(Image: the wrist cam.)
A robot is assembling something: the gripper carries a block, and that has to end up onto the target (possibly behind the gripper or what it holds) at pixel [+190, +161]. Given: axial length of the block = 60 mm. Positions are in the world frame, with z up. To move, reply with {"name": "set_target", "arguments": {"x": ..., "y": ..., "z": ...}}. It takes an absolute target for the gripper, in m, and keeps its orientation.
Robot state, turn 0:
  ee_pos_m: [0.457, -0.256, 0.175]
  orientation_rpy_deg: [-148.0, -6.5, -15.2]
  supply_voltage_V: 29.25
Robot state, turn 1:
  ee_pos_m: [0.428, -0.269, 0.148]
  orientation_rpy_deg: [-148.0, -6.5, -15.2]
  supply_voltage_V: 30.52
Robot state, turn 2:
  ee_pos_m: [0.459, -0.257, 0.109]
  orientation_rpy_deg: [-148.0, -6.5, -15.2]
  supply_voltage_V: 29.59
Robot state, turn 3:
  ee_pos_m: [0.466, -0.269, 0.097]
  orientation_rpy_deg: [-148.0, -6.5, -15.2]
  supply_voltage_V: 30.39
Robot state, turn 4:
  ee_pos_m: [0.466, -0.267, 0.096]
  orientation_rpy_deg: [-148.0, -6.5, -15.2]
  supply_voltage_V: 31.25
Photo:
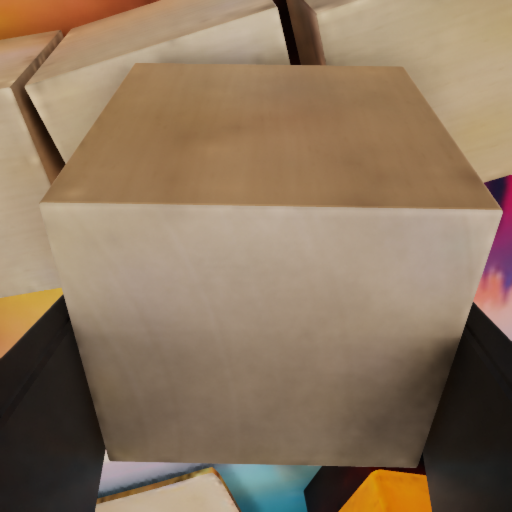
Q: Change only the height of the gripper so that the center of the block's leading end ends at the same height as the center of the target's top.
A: {"name": "set_target", "arguments": {"x": 0.466, "y": -0.267, "z": 0.089}}
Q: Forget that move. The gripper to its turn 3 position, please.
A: {"name": "set_target", "arguments": {"x": 0.466, "y": -0.269, "z": 0.097}}
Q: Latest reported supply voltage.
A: 31.25 V
